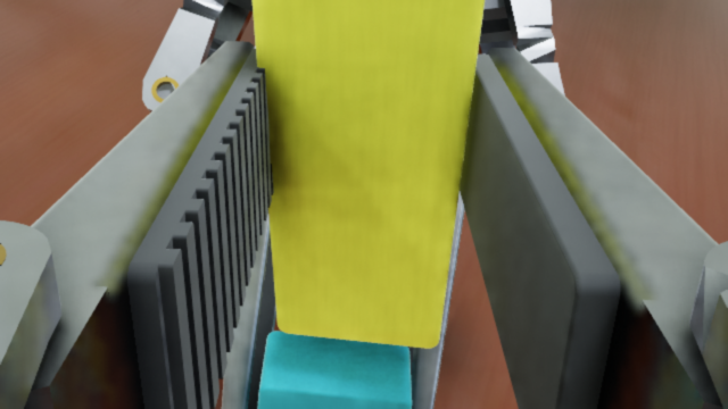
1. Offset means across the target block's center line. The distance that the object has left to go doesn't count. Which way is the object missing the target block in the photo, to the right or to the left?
It's missing it to the right.
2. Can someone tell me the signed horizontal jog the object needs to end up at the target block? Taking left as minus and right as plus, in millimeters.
-2 mm
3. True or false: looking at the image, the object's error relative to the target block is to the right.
True
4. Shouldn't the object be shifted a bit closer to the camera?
Yes
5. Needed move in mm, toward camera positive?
3 mm
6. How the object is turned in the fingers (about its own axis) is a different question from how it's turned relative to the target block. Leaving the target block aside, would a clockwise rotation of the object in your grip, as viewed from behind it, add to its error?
Yes
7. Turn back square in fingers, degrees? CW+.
-6°
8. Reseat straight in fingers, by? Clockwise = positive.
-6°
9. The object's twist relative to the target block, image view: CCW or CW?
CW
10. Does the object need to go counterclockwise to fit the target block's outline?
Yes
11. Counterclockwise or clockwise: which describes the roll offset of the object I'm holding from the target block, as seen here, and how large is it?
Clockwise, 6°.
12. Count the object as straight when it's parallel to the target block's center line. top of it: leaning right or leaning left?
left
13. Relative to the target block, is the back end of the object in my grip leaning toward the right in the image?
No
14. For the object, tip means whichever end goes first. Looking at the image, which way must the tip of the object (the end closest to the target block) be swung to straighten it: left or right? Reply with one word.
left
